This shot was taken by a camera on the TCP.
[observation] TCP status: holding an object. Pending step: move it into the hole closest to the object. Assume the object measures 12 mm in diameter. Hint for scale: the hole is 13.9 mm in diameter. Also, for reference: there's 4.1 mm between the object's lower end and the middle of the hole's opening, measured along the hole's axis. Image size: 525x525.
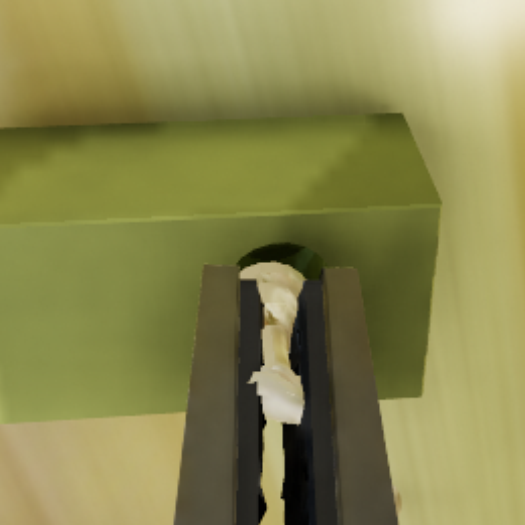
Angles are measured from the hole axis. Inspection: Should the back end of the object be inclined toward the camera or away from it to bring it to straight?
The back end should be inclined 16.3° away from the camera.
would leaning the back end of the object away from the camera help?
yes
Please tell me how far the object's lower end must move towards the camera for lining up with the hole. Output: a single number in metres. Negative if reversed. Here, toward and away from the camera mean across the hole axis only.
-0.0004
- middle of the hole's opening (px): (279, 286)
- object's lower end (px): (268, 306)
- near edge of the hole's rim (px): (275, 243)
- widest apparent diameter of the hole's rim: 106 px
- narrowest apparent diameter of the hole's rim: 83 px
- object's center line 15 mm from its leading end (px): (275, 362)
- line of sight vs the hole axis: 39.5°
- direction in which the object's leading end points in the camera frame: [-0.07, -0.19, 0.98]
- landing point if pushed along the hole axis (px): (266, 285)
